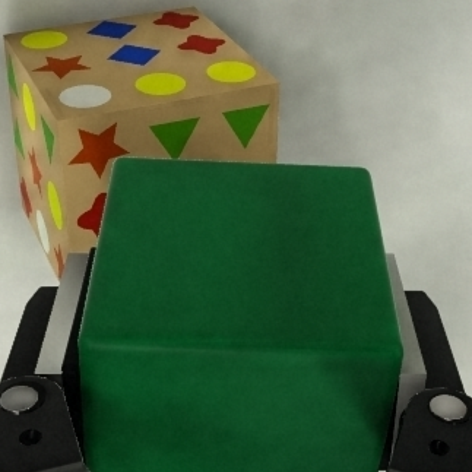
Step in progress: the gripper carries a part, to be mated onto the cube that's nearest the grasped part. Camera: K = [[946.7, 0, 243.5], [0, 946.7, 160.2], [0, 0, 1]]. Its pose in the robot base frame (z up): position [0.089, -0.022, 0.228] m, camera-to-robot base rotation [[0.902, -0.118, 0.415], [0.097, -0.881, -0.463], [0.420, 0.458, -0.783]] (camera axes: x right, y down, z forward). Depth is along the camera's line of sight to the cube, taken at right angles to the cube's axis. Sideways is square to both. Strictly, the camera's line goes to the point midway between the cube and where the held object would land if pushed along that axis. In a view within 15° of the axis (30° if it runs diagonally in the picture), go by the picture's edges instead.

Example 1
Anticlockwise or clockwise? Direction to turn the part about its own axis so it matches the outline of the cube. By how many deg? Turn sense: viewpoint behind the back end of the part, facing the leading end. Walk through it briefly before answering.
Across its leading end, its midline runs from (116, 251) to (355, 260)
Matched to the cube, that would run from (116, 252) to (355, 259)
So it's rolled about 1° clockwise
=> anticlockwise, 1 deg

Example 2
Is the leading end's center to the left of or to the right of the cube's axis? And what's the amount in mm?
right, 3.2 mm

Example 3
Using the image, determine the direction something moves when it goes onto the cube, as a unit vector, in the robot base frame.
[0.00, 0.00, -1.00]

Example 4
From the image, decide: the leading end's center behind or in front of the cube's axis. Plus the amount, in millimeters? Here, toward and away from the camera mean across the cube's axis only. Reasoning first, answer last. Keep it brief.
Leading end at (236, 256), cube at (177, 201)
Gap along the axis ≈ 32.6 mm
Pushed straight on, it lands at (178, 181)
Its miss has a component of 15.2 px toward the viewer
Scale that way ≈ 3.37 px/mm
Offset = 15.2 / 3.37 = 4.5 mm
=> in front, 4.5 mm

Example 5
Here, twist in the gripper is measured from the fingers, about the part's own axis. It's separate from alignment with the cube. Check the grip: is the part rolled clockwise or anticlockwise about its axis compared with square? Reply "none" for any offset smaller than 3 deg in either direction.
none

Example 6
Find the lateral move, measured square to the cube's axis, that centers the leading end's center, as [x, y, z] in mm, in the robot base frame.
[-0.1, -5.5, 0.0]

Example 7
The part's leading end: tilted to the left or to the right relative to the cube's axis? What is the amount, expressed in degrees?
right, 24 deg

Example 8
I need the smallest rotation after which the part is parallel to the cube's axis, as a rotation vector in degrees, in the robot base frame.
[-7, 24, 0]

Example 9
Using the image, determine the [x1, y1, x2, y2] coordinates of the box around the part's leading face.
[113, 152, 370, 345]

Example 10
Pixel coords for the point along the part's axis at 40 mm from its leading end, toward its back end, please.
(234, 407)

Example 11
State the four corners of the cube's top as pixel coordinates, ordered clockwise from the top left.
(56, 122), (282, 80), (274, 266), (74, 319)

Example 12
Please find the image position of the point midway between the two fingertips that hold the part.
(236, 282)

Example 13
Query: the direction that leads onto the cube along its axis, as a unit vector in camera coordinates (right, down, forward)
[-0.42, -0.46, 0.78]

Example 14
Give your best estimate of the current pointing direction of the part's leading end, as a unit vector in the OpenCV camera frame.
[0.00, -0.57, 0.82]
